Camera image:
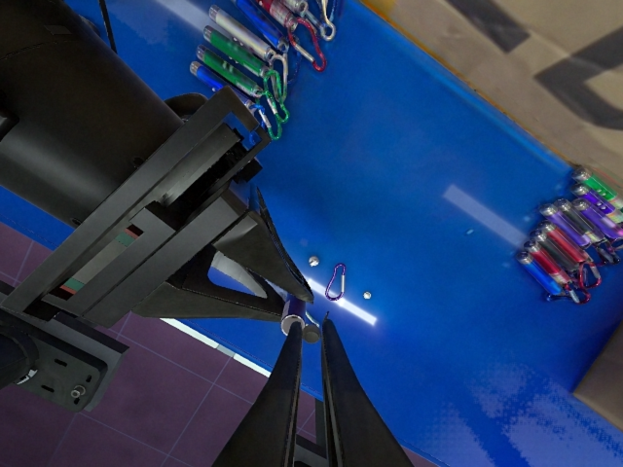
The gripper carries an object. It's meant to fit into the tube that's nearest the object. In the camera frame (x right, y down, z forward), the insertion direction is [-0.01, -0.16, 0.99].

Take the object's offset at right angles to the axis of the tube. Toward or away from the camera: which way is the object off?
Toward the camera

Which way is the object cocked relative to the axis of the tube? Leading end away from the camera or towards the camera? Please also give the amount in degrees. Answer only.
Towards, 9°

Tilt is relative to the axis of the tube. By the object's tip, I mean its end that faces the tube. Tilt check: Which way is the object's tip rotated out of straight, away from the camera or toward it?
The tip is rotated 9° toward the camera.

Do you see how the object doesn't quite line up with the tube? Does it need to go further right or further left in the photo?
It needs to go further left.
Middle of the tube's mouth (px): (293, 326)
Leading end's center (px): (311, 331)
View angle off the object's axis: 43°
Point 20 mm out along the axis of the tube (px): (289, 354)
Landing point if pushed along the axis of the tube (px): (311, 321)
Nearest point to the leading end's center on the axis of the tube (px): (291, 336)
